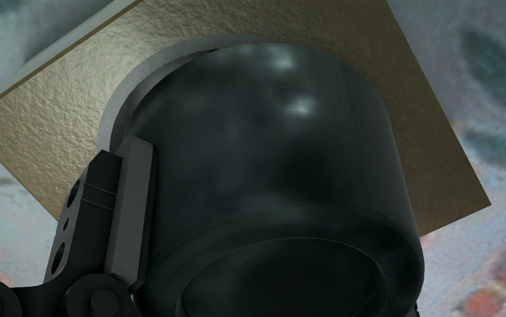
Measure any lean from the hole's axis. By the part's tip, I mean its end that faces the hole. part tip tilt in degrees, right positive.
-8
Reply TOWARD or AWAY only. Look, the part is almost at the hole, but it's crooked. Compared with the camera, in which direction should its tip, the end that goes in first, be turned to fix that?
AWAY
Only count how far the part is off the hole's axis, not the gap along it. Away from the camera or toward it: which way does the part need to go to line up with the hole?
away
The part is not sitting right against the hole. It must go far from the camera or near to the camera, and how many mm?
Far from the camera, by 10.3 mm.
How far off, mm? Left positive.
-7.6 mm
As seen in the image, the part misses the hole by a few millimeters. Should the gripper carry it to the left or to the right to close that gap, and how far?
To the left, 7.6 mm
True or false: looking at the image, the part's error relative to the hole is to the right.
True
